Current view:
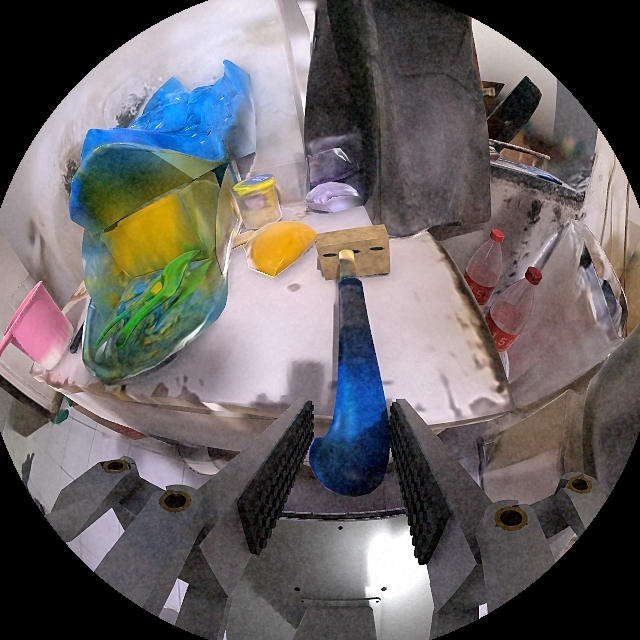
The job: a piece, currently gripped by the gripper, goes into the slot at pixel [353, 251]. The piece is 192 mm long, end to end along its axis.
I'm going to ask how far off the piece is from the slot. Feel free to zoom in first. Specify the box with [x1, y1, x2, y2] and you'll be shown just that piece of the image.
[300, 210, 400, 310]
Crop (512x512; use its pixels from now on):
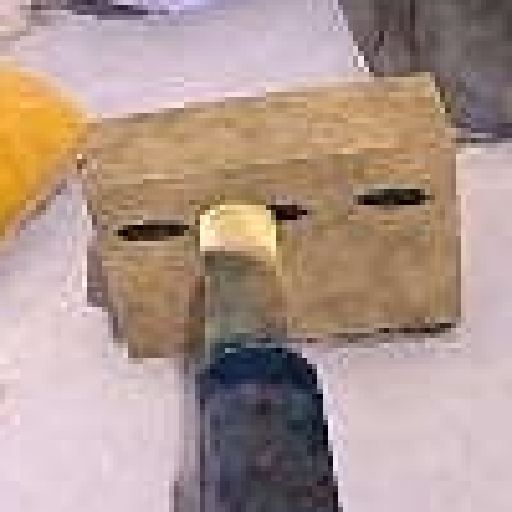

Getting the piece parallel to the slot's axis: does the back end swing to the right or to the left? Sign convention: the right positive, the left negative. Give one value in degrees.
-0.9

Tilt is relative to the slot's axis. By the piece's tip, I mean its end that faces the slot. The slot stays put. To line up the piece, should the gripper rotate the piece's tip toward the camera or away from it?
Rotate the tip 3.2° toward the camera.

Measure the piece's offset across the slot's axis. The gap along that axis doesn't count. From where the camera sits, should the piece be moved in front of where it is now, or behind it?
behind

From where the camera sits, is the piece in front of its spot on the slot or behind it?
in front
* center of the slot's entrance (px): (272, 214)
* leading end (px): (235, 204)
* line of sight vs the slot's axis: 33.9°
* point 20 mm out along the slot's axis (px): (278, 273)
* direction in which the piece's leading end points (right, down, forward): [0.04, -0.73, 0.68]
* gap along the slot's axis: 17.2 mm
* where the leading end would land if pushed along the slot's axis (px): (232, 156)
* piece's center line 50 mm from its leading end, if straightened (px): (247, 387)
